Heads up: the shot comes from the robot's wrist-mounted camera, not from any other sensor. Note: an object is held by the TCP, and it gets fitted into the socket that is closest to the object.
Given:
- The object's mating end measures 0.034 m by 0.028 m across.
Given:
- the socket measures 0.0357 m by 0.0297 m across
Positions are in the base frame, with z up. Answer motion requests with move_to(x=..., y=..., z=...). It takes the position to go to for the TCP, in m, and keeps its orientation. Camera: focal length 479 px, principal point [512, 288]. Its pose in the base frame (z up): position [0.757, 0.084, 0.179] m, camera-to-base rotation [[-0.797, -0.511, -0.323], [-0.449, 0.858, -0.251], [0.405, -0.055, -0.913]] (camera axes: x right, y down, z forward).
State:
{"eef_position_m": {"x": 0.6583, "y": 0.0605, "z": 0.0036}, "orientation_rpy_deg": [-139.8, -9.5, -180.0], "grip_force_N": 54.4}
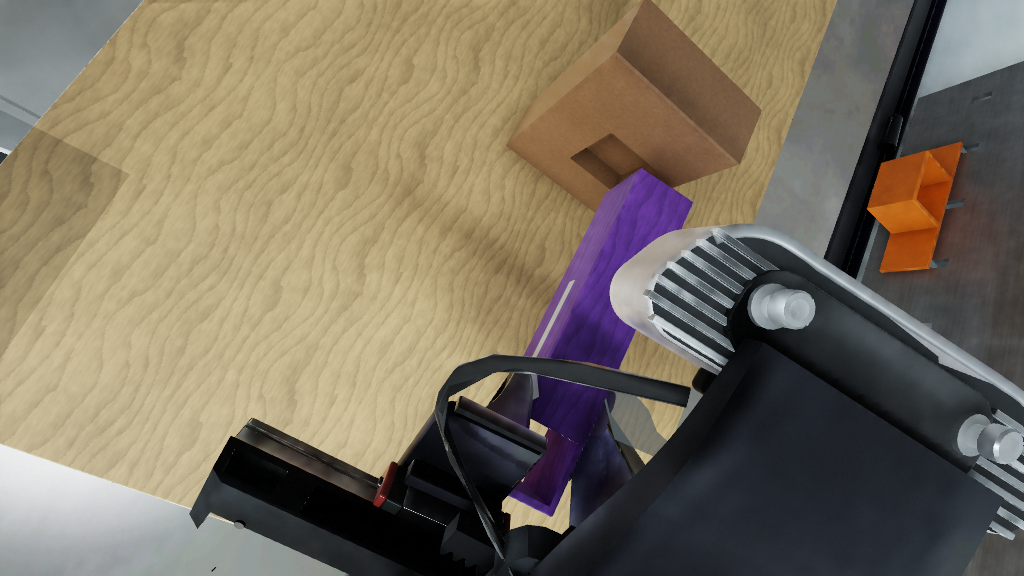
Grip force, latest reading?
54.4 N
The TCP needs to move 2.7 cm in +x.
move_to(x=0.6853, y=0.0605, z=0.0036)
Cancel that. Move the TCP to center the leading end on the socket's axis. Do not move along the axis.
move_to(x=0.6745, y=0.0605, z=-0.0112)
